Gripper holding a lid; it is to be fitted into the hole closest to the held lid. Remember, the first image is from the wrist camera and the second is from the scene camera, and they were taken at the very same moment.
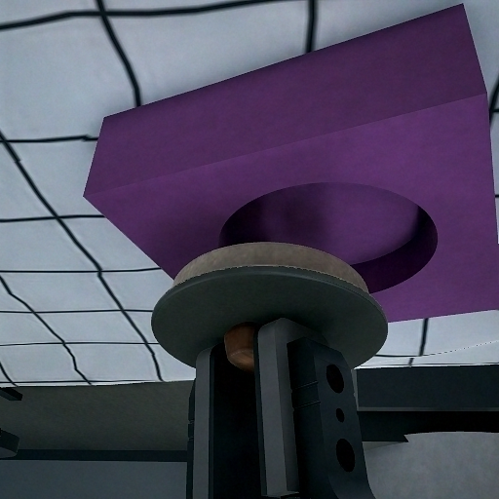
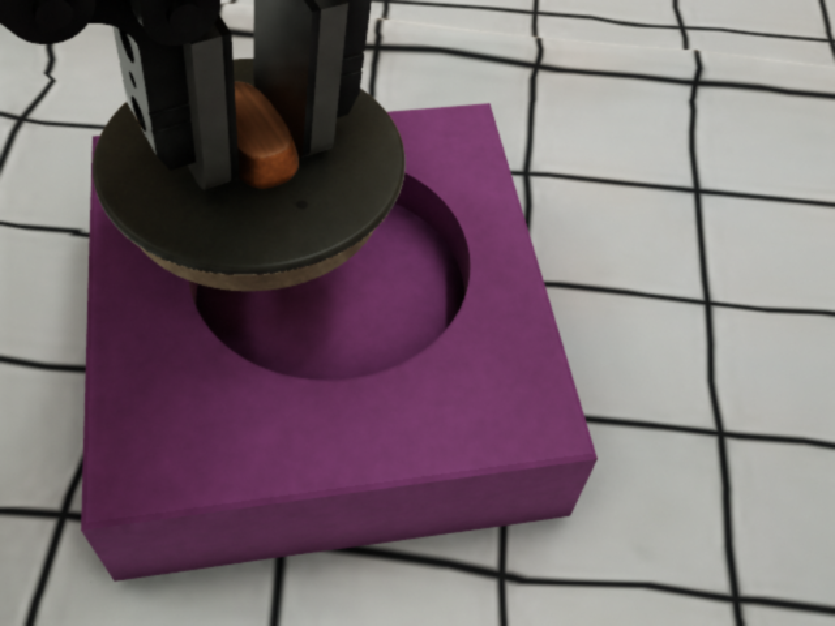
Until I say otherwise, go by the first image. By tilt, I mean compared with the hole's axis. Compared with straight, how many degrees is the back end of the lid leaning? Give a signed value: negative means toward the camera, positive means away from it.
-4°

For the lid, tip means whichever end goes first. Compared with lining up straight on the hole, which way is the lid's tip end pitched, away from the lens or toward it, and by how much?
Away from the lens, 4°

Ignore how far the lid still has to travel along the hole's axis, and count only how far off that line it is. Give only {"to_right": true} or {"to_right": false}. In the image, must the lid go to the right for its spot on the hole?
{"to_right": true}

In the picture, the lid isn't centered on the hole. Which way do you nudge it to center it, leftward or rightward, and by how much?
Rightward, 16 mm

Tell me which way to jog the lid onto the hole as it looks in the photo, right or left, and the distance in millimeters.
Right, 16 millimeters
